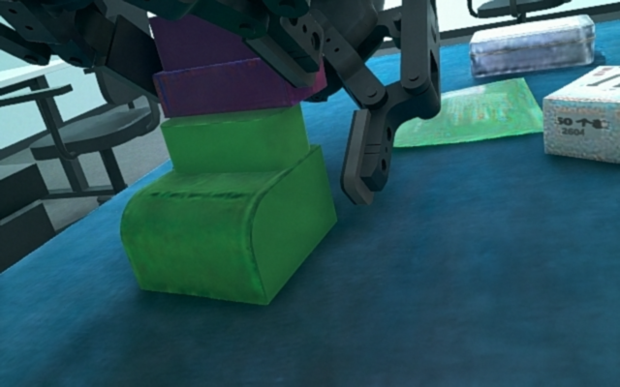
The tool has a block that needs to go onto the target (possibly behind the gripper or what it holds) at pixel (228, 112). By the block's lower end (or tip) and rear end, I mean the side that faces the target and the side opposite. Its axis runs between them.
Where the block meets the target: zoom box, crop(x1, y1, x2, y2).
crop(120, 0, 410, 290)
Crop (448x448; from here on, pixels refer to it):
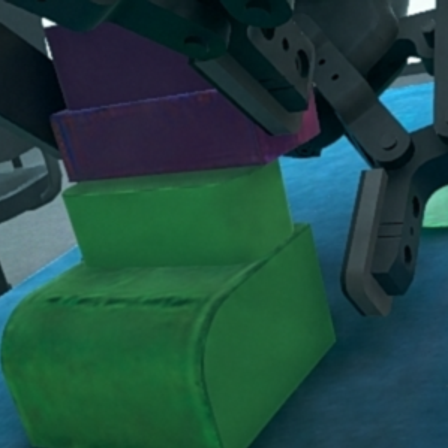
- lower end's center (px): [193, 159]
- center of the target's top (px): [167, 172]
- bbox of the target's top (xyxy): [60, 150, 275, 195]
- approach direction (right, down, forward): [0.20, 0.90, 0.38]
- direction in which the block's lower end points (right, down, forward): [0.21, 0.90, 0.38]
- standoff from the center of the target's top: 1.0 mm
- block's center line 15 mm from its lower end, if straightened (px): [179, 105]
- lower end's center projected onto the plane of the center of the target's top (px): [194, 162]
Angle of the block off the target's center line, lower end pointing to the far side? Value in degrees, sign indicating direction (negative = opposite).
-0.2
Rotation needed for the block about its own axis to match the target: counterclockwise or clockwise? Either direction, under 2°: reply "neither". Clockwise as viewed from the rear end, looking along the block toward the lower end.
neither
